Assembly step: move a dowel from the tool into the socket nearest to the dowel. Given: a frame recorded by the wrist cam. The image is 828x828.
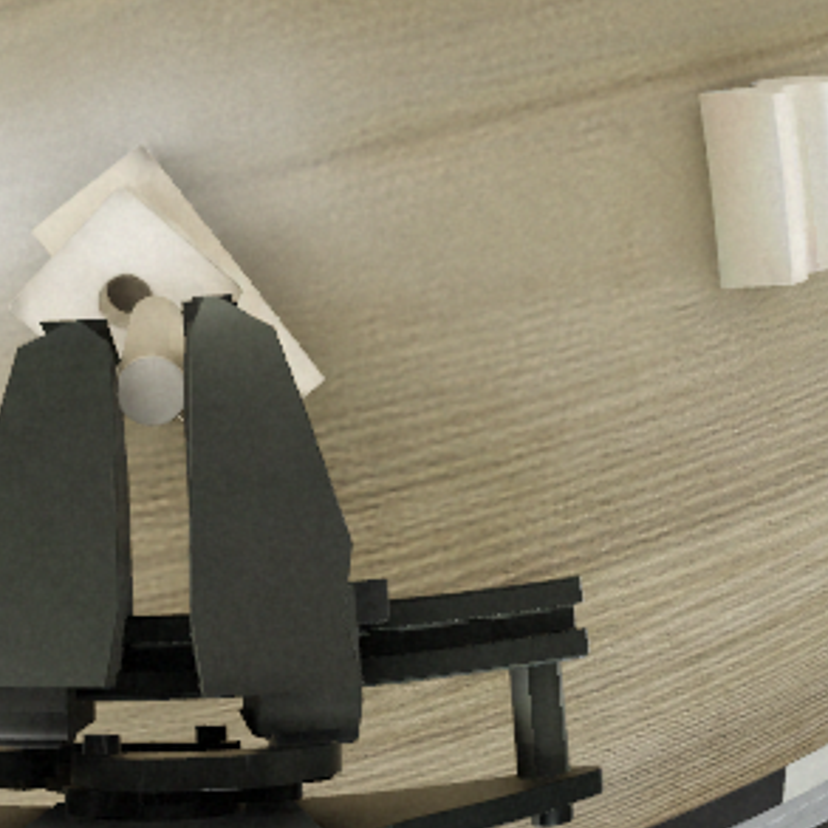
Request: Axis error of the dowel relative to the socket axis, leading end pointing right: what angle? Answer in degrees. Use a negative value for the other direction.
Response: 0
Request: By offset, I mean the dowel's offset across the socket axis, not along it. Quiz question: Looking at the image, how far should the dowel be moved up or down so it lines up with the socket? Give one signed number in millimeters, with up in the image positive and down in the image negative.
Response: +3.4 mm
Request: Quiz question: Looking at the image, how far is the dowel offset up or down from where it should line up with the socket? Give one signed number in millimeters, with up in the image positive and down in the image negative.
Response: -3.4 mm
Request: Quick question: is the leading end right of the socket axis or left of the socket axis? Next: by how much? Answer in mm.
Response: 5.3 mm right
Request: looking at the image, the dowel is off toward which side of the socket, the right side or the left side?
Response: the right side
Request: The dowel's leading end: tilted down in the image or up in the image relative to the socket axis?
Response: up
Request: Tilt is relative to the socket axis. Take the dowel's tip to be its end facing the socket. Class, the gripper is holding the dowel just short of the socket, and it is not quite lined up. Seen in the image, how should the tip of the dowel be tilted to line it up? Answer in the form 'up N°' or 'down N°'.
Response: down 2°
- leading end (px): [156, 321]
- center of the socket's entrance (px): [126, 301]
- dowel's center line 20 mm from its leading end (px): [154, 345]
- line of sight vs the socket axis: 8 degrees
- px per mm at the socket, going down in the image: 5.7
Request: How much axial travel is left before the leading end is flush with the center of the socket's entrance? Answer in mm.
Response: Hard to tell when looking along the axis: roughly 0 to 12 mm. A look from the side would help.
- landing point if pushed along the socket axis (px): [156, 320]
